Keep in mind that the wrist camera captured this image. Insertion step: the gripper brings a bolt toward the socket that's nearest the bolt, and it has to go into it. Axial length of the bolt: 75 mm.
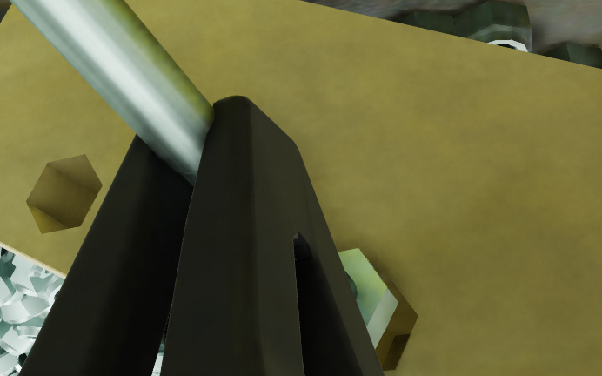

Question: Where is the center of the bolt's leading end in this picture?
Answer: (347, 314)

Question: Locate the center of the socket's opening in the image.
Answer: (362, 323)

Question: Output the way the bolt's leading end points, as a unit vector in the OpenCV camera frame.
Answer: [0.46, 0.58, 0.67]

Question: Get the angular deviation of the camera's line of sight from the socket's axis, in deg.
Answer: 23

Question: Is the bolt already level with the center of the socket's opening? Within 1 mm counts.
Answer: no

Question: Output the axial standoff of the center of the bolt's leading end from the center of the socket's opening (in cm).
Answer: 0.55

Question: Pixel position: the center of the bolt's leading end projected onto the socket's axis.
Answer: (350, 312)

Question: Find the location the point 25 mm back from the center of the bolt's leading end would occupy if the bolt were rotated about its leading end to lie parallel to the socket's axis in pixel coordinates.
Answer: (277, 255)

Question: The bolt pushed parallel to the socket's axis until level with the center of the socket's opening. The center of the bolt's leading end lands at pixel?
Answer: (360, 324)

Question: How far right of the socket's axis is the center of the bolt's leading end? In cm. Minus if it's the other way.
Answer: -0.04

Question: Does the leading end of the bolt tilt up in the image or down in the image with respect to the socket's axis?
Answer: down
